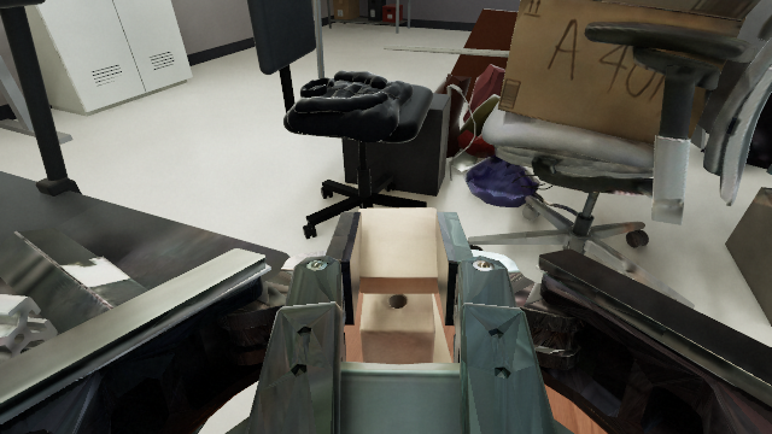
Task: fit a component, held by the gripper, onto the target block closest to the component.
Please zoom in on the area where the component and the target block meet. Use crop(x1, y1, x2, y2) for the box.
crop(320, 180, 480, 340)
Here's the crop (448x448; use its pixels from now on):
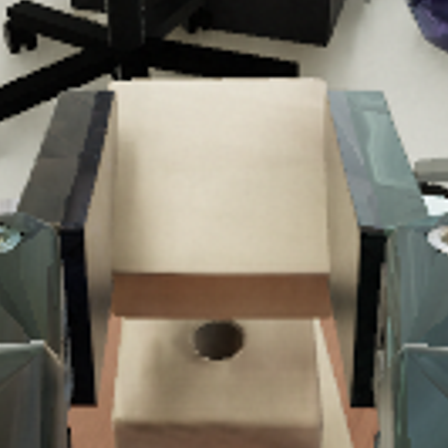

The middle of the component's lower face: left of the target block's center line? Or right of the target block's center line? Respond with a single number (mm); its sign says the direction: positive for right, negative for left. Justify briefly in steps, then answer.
Lower end at (218, 222), target block at (218, 337)
Gap along the axis ≈ 21.3 mm
Pushed straight on, it lands at (217, 329)
Its miss has a component of 1.1 px left
Scale that way ≈ 6.68 px/mm
Offset = 1.1 / 6.68 = 0.2 mm
=> -0.2

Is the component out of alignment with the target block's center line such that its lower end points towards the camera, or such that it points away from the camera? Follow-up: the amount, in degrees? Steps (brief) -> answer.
Lower end at (218, 222)
10 mm back along its center line: (218, 186)
If it were straight, that would be at (219, 166)
The difference has a component of 16.7 px towards the camera
At about 4.77 px/mm, that's 16.7 / 4.77 = 3.5 mm
Its upper end leans asin(3.5 / 10) = 20° that way, so its lower end points away from the camera
=> away, 20°

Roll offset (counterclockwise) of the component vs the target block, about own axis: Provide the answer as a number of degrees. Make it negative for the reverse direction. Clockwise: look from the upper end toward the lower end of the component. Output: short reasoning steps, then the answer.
Across its lower end, its midline runs from (111, 223) to (326, 221)
Matched to the target block, that would run from (111, 221) to (326, 223)
So it's rolled about 1° counterclockwise
=> 1

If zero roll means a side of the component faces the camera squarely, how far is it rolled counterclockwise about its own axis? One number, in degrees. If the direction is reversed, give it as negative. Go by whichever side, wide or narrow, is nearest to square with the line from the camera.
1
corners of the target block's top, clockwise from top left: (126, 264), (310, 267), (326, 423), (110, 420)
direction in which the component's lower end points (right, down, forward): [0.02, 0.56, 0.83]
